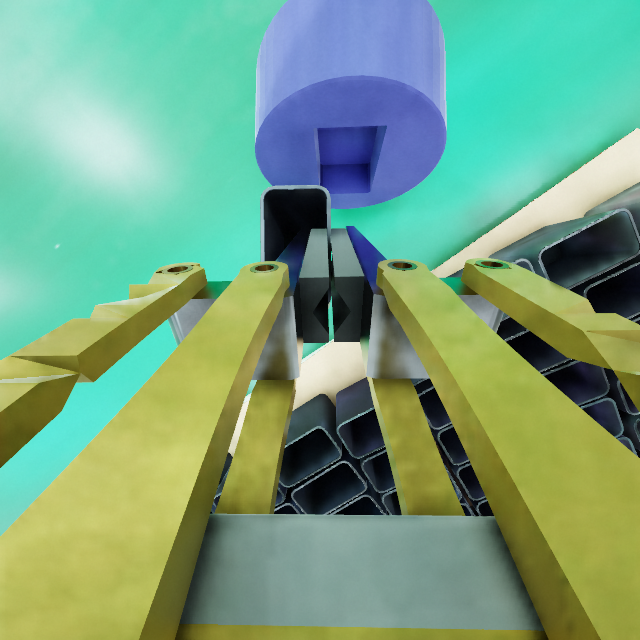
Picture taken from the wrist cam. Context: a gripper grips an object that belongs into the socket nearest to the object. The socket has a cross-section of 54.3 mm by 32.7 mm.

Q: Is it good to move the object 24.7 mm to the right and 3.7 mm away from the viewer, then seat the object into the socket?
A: No. Roll the object 2° anticlockwise, as seen from its tail end. Then make that move, and guide it straight in.
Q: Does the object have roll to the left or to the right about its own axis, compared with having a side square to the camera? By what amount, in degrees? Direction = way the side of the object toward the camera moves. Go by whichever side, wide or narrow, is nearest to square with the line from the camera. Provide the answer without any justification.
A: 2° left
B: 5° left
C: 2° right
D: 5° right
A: B
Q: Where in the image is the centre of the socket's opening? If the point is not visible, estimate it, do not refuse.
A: (347, 166)
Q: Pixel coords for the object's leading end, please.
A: (301, 211)
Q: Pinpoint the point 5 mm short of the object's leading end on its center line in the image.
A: (301, 221)
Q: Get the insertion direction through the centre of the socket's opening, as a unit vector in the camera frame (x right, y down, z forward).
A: [0.01, -1.00, 0.05]
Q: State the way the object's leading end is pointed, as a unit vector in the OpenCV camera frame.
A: [-0.01, -1.00, 0.02]
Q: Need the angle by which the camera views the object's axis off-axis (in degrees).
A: 66
